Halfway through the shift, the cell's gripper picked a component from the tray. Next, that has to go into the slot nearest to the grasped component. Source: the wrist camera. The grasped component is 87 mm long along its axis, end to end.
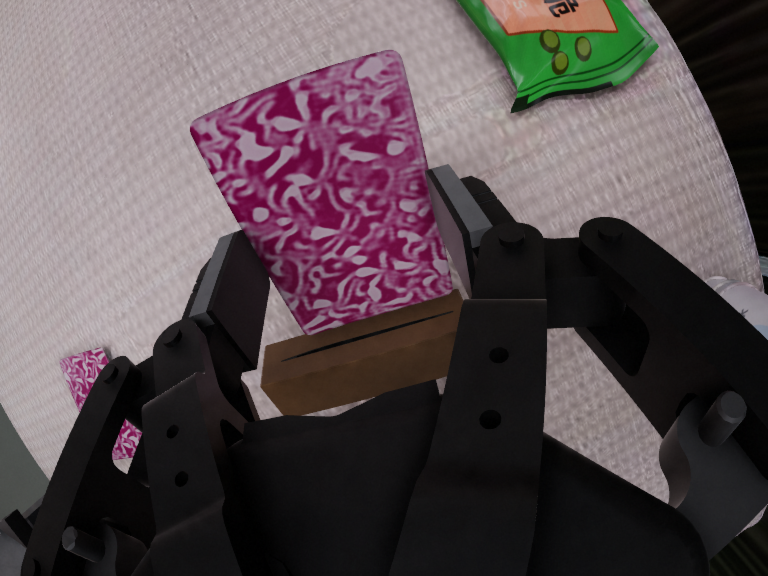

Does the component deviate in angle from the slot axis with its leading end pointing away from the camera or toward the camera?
away

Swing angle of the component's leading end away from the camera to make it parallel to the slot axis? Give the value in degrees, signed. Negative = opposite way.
-6

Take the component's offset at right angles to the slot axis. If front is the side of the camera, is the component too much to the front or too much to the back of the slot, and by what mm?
Too much to the front, 3 mm.

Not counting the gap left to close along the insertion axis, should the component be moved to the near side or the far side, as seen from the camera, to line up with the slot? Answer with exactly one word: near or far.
far
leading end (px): (378, 314)
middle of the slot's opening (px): (364, 336)
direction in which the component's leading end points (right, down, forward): [0.25, 0.69, 0.68]

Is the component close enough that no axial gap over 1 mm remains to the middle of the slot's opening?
no
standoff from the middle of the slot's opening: 10 mm
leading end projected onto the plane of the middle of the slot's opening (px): (386, 333)
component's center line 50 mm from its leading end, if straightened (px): (332, 194)
